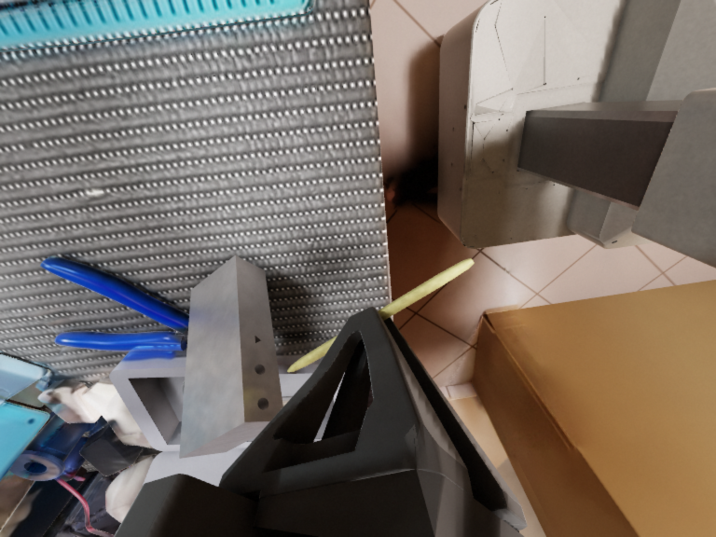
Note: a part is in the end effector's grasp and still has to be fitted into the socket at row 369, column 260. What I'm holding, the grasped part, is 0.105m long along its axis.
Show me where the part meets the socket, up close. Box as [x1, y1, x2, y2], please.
[250, 320, 360, 430]
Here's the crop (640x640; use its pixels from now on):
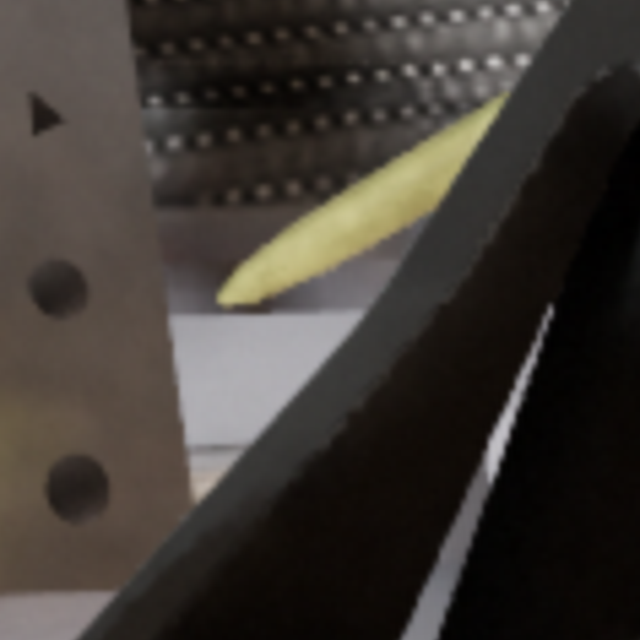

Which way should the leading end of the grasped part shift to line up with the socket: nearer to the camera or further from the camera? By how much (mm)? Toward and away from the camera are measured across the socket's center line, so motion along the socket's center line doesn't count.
Nearer, 2.6 mm

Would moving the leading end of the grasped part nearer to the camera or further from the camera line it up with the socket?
Nearer

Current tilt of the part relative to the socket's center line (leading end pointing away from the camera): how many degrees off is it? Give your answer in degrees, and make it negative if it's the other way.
0

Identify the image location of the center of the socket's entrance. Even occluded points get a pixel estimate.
(59, 288)

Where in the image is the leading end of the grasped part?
(223, 299)

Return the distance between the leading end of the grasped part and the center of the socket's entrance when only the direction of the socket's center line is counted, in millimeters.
12.9 mm

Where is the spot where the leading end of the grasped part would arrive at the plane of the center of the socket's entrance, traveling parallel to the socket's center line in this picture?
(118, 360)

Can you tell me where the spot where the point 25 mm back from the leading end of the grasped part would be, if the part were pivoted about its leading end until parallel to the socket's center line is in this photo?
(441, 171)
